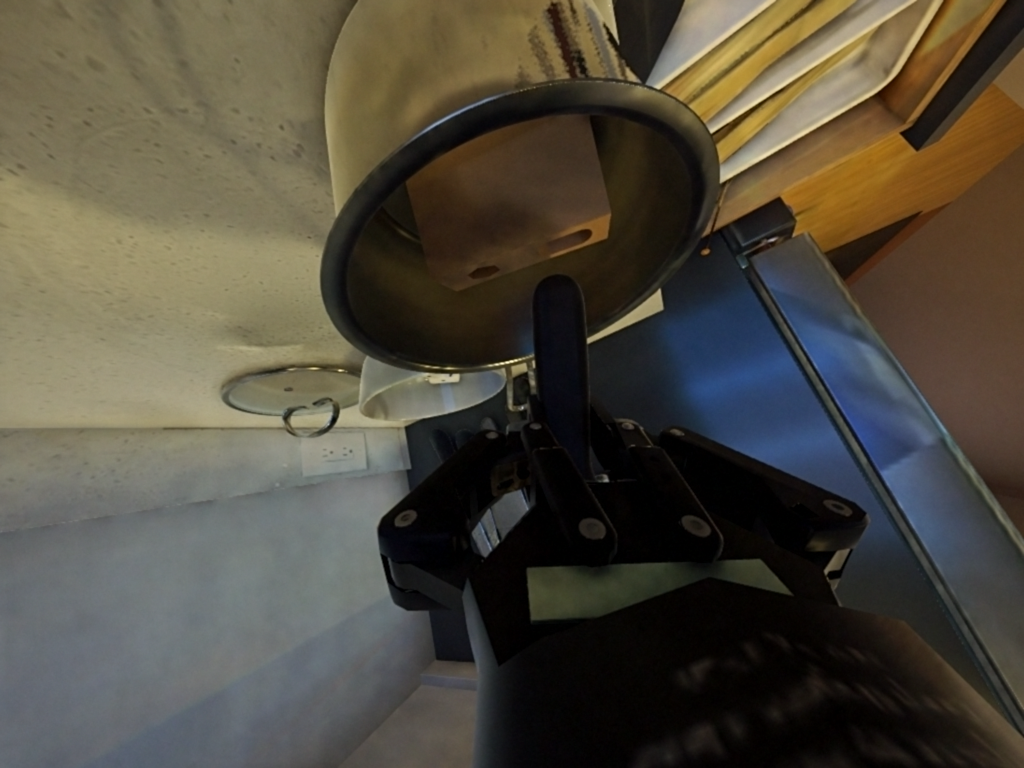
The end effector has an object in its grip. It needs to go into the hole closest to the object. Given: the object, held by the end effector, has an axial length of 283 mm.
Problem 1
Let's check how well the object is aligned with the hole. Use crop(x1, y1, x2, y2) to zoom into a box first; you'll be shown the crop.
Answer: crop(380, 220, 690, 530)
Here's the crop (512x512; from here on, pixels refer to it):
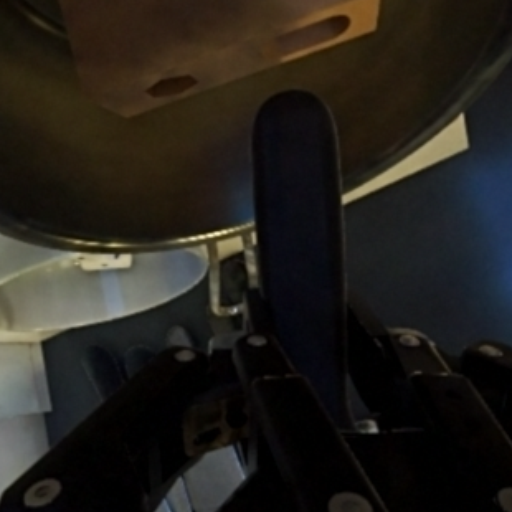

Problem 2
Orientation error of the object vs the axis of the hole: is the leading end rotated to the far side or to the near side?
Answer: far side

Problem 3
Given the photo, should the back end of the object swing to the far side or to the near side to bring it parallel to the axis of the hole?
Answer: far side

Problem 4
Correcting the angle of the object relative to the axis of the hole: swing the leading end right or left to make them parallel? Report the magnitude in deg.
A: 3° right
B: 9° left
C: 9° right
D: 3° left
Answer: B

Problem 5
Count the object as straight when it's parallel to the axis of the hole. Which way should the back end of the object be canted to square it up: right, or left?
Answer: It should be canted right.

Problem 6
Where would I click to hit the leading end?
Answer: (289, 94)

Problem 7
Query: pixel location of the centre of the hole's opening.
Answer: (305, 38)

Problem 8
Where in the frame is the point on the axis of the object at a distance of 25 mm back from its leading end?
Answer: (294, 161)

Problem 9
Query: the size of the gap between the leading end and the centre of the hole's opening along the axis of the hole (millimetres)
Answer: 16.0 mm

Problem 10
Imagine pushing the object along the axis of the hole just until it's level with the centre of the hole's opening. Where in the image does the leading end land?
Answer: (279, 49)

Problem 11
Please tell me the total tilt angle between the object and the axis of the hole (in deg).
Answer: 16°

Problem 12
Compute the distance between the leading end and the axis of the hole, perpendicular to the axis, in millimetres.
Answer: 9.8 mm
